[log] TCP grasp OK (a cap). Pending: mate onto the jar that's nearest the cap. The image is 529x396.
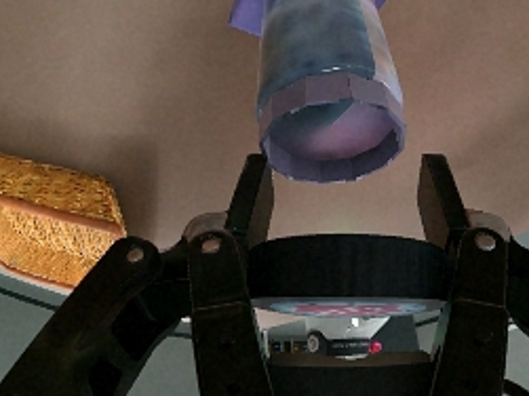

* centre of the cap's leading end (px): [347, 261]
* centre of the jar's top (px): [334, 147]
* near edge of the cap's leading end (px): [342, 232]
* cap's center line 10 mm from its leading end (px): [347, 297]
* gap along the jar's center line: 35.4 mm
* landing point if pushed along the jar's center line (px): [334, 152]
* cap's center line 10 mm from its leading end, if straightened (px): [352, 296]
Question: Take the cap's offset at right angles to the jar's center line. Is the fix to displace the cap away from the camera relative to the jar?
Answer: No
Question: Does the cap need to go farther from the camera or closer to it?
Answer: Closer to the camera, by 2.5 mm.
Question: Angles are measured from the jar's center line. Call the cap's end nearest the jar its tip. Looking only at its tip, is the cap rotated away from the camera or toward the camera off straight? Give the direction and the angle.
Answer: Toward the camera, 4°
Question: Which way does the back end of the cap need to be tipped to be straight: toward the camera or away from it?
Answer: The back end needs to be tipped toward the camera.
